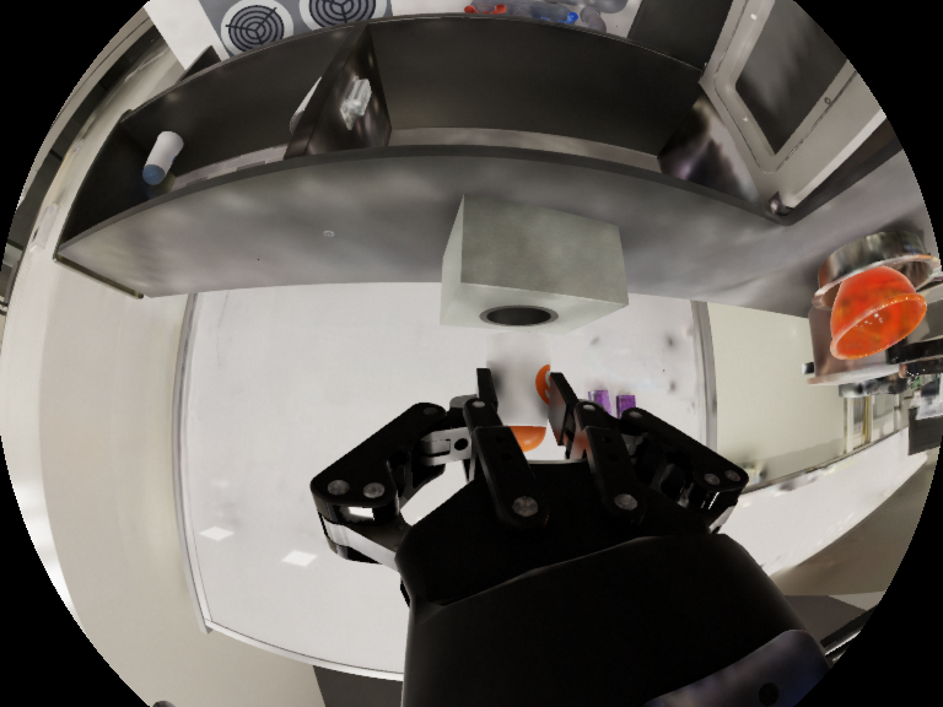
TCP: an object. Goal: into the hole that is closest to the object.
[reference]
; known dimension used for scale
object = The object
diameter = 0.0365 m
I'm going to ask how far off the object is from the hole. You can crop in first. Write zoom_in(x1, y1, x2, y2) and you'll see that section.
zoom_in(380, 230, 640, 490)
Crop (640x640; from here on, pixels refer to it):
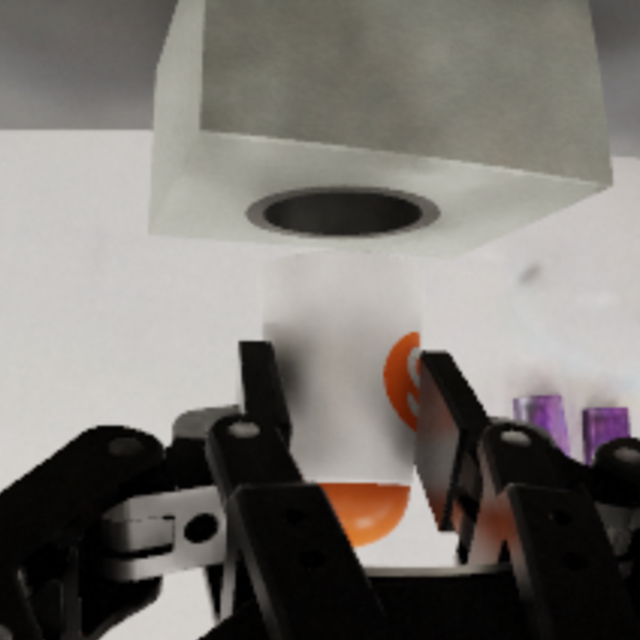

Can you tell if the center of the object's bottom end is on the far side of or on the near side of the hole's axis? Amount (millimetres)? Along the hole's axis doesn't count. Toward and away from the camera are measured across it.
Can't tell exactly from this view: somewhere between 16 mm to the near side and 5 mm to the near side. I'd look again from closer, or from another side.

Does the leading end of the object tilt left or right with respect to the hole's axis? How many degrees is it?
0°

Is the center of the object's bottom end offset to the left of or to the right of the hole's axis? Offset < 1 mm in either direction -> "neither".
neither

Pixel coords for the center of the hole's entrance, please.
x=342, y=215

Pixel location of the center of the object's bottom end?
x=341, y=277

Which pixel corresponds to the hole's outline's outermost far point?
x=343, y=235

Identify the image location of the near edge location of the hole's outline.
x=342, y=191

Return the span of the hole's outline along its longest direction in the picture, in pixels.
159

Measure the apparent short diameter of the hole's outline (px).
44

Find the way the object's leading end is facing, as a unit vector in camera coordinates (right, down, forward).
[0.04, -0.97, 0.25]

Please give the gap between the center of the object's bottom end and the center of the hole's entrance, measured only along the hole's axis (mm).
17

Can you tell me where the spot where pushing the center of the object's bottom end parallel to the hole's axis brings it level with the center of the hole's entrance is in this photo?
x=341, y=200

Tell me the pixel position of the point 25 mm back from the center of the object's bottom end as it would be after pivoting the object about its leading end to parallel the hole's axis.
x=341, y=393
